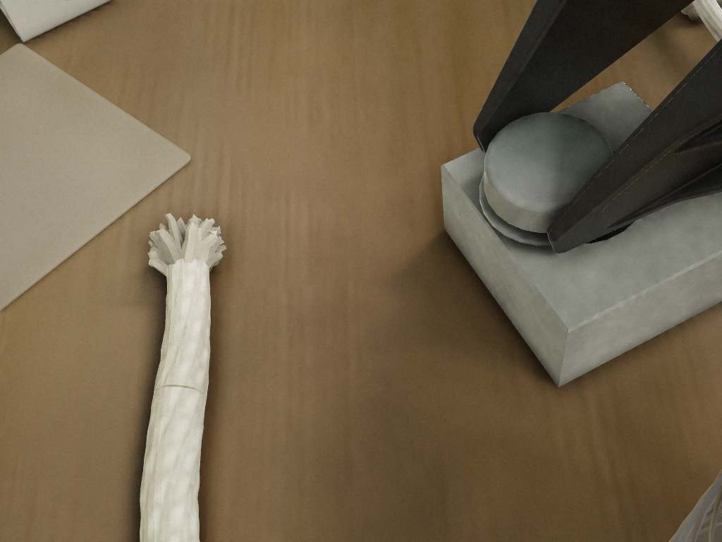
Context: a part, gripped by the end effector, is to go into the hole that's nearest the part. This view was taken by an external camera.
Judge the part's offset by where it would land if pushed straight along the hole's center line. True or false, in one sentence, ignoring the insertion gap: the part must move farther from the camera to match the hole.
True, it must move farther from the camera.

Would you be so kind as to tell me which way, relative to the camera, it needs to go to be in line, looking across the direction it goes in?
Away from the camera

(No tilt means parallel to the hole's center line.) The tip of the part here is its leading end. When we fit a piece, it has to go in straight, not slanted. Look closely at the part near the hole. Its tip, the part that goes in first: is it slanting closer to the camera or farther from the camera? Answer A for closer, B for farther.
B

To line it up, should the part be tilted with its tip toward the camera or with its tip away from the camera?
Tilt it 3° with its tip toward the camera.

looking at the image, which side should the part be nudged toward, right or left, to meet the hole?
right

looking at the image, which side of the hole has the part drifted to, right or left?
left

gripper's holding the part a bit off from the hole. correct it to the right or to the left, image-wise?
to the right
